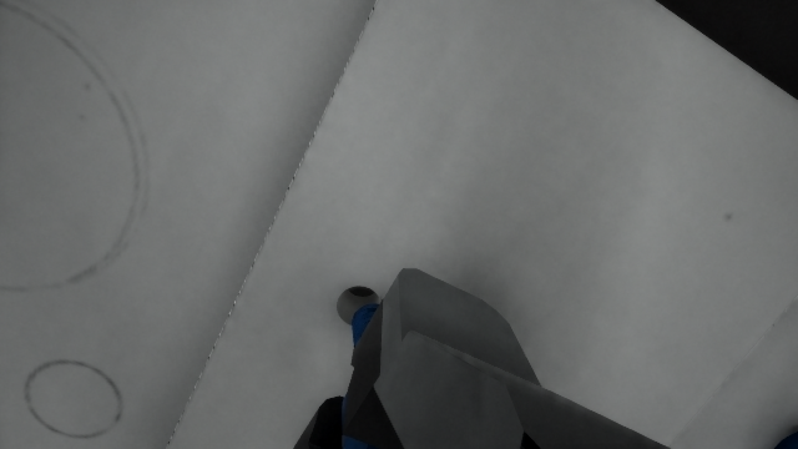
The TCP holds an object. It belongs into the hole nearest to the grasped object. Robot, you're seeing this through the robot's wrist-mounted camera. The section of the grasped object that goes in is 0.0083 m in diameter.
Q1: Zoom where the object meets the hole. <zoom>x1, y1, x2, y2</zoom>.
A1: <zoom>280, 250, 420, 390</zoom>
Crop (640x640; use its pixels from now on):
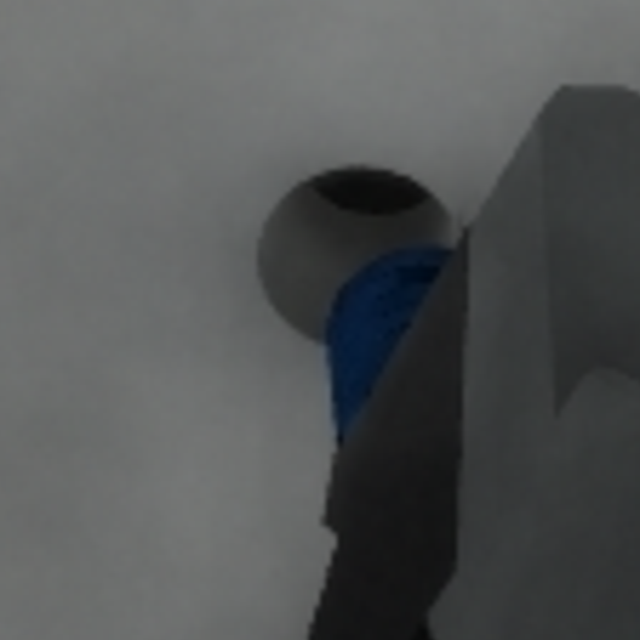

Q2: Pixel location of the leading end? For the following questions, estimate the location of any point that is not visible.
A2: (419,319)

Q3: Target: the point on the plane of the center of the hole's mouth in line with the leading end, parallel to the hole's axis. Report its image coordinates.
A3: (421,292)

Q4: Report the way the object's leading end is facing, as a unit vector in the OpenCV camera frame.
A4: [-0.16, -0.38, 0.91]

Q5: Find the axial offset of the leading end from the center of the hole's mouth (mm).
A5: 2 mm

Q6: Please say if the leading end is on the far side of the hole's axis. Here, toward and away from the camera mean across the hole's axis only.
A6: yes

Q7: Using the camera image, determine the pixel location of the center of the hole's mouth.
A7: (360,261)

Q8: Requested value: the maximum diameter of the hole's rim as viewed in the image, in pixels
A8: 201 px

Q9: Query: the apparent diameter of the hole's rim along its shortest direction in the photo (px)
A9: 180 px

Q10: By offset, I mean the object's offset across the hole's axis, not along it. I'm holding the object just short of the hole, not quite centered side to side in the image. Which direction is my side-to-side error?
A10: Rightward.

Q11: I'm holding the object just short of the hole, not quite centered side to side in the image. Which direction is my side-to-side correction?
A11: Leftward.

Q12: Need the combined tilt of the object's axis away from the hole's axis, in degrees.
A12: 10.2°
